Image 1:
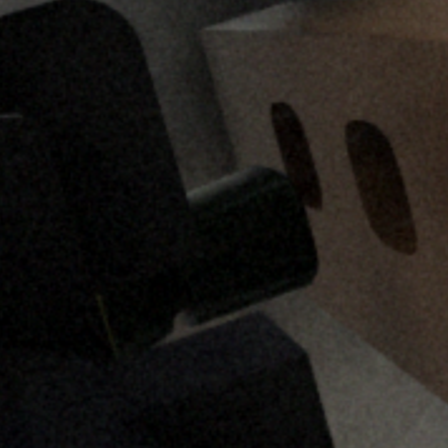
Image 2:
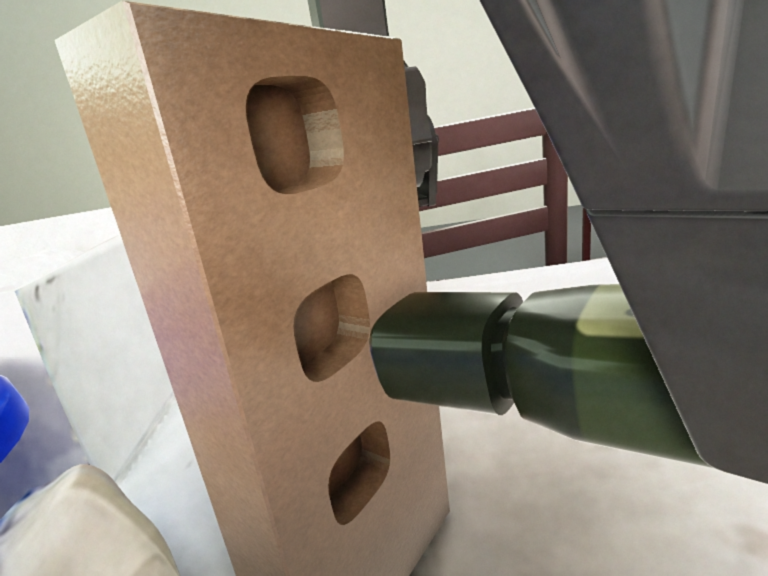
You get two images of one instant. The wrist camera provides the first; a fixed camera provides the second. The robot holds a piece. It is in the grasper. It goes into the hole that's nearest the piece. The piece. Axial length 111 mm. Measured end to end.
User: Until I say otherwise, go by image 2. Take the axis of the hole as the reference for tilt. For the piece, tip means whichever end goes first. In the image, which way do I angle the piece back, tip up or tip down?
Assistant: Tip up

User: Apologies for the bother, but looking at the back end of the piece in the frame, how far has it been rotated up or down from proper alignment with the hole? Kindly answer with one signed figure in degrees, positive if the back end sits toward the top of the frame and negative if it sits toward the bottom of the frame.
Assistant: +5°

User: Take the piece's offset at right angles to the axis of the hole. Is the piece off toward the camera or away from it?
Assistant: away

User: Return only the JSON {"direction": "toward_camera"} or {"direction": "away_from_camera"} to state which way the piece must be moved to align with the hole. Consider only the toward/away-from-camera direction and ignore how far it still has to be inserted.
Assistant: {"direction": "toward_camera"}

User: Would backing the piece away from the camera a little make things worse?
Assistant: Yes

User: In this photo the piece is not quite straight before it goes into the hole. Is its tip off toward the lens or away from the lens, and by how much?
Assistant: Away from the lens, 5°

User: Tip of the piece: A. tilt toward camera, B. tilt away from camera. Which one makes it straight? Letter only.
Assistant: A

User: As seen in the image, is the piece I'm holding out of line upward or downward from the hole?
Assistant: downward

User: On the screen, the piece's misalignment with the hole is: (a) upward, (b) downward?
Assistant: (b) downward
